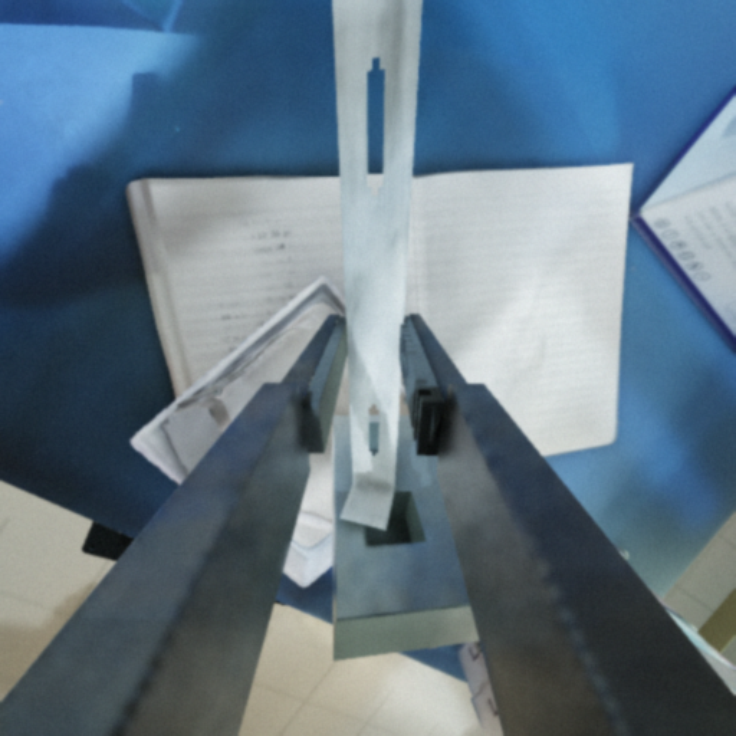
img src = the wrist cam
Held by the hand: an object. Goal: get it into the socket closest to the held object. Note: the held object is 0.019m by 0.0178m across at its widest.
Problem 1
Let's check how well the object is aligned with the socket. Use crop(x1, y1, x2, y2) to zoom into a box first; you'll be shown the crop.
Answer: crop(320, 380, 540, 600)
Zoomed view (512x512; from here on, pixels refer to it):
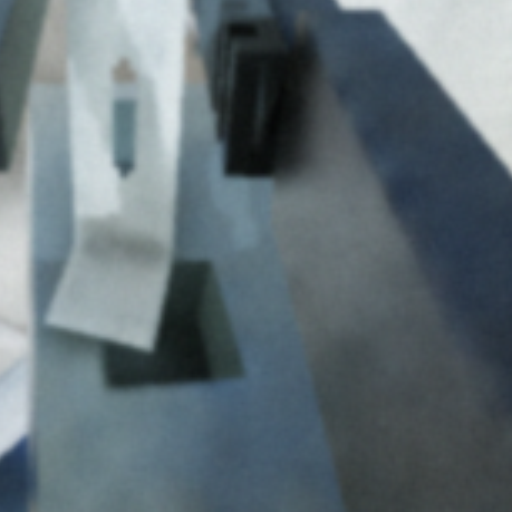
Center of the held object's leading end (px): [111, 291]
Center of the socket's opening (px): [163, 317]
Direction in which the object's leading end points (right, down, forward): [0.01, 0.89, 0.45]
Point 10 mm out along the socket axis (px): [170, 281]
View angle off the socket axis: 35 degrees
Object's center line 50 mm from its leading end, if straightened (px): [139, 66]
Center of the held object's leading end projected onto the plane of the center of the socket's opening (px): [110, 300]
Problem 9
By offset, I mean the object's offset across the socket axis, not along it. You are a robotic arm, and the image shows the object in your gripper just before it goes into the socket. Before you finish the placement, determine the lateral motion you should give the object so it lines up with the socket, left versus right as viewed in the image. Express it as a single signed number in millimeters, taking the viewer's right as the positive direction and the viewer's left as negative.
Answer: +10.0 mm
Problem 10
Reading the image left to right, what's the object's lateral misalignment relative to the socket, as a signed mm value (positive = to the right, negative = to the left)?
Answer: -10.0 mm
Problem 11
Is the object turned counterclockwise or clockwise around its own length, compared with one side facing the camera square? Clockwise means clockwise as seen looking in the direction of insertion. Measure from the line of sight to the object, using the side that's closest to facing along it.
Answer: Clockwise
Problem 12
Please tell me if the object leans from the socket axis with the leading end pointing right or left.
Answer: Right
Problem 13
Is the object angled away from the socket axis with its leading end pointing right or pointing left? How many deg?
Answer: Right, 5 degrees
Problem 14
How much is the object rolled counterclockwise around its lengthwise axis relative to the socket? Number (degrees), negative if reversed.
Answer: -22
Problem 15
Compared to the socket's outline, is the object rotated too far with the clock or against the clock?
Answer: with
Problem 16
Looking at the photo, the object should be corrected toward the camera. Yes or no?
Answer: Yes
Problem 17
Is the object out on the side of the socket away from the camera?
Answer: Yes
